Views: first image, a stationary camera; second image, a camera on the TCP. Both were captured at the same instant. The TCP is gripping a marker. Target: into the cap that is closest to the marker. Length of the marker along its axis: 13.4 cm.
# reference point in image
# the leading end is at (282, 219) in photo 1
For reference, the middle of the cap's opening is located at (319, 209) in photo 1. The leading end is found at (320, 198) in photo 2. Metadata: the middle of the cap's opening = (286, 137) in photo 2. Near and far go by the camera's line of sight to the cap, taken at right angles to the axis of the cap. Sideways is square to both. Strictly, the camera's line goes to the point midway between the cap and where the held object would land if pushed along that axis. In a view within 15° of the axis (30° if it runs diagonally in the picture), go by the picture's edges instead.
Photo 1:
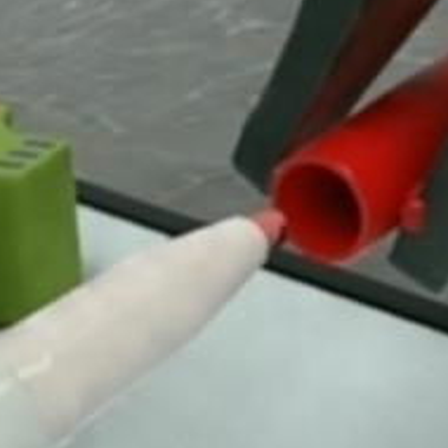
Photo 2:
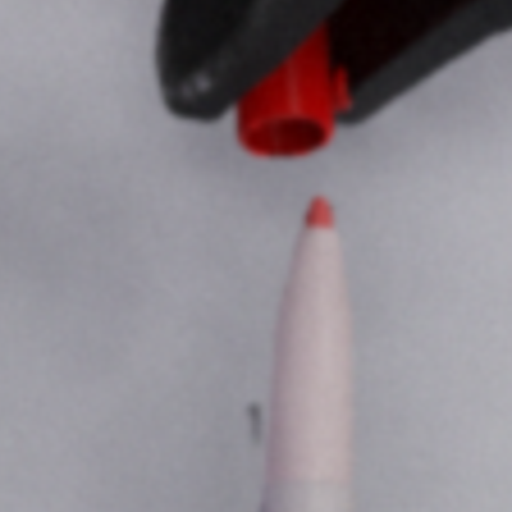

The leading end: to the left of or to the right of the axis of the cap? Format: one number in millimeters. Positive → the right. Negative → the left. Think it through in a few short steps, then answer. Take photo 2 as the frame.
Leading end at (320, 198), cap at (286, 137)
Gap along the axis ≈ 10.2 mm
Pushed straight in, it lands at (314, 118)
Its miss has a component of 29.4 px to the right
Scale that way ≈ 9.28 px/mm
Offset = 29.4 / 9.28 = 3.2 mm
Answer: 3.2
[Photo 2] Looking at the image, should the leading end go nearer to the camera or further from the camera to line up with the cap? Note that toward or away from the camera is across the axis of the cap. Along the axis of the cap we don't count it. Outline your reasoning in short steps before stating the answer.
Photo 2: leading end at (320, 198), cap at (286, 137)
Photo 1: leading end at (282, 219), cap at (319, 209)
Let g be the gap along the axis, d the offset away from photo 2's camera, and s the offset to the right in photo 2
s ≈ 3.2 mm
In photo 2 it looks 7.1 mm out along the axis: 0.87 g + 0.49 d - 0.01 s = 7.1
In photo 1 it looks -1.1 mm across the axis (down is positive): 0.8 d + 0.6 s = -1.1
Solving: g = 10.3 mm, d = -3.8 mm
Answer: further
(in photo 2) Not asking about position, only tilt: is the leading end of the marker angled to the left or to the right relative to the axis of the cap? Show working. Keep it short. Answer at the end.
Leading end at (320, 198)
30 mm back along its center line: (309, 463)
If it were straight, that would be at (341, 457)
The difference has a component of 31.9 px to the left
At about 9.87 px/mm, that's 31.9 / 9.87 = 3.2 mm
Its rear end leans asin(3.2 / 30) = 6° that way, so its leading end points to the right
Answer: right
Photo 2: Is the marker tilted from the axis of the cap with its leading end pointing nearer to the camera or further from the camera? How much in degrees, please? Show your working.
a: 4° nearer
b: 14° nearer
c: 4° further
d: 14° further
If it were straight, the marker would be seen about 64° from end-on
It's seen about 68° from end-on
Its rear end leans 68 - 64 = 4° further from the camera, so its leading end points nearer to the camera
Answer: a
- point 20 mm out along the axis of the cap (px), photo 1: (188, 302)
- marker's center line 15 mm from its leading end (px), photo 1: (162, 300)
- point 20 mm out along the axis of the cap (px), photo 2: (297, 293)
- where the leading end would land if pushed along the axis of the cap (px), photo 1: (346, 175)
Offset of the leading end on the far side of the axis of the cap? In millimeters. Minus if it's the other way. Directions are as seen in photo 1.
-4.8
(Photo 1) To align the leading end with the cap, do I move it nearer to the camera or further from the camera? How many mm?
4.8 mm further
